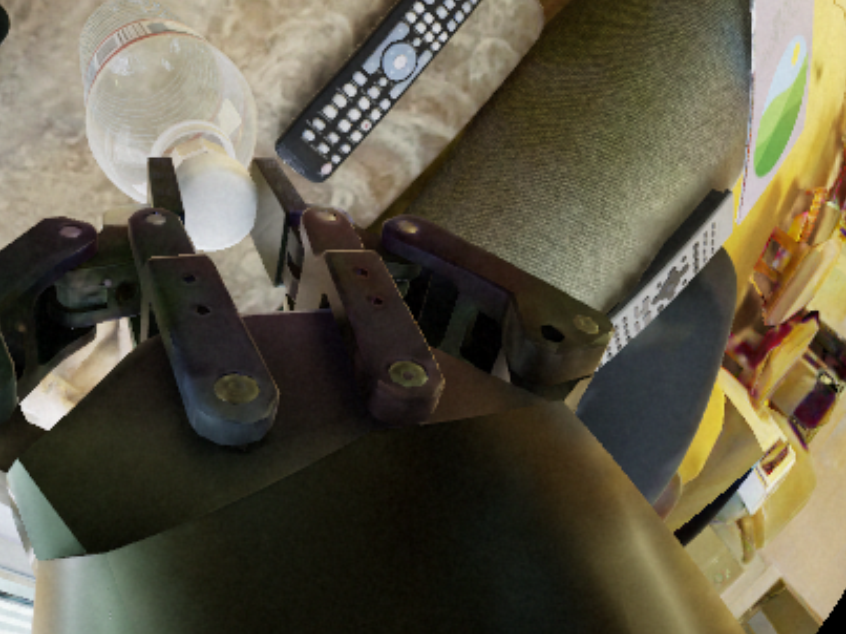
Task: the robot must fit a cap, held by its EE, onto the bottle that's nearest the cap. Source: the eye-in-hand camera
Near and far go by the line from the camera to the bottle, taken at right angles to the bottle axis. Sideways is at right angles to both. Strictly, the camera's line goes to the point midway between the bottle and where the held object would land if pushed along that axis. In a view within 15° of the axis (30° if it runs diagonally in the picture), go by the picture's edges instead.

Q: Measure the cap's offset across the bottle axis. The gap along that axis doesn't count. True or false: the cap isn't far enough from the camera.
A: False
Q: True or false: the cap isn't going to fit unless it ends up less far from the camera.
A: True
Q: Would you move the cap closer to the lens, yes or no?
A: Yes
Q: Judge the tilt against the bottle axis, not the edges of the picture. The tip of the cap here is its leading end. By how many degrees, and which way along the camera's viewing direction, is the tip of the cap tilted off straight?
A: 7° away from the camera
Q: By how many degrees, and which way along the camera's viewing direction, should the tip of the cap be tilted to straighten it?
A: 7° toward the camera
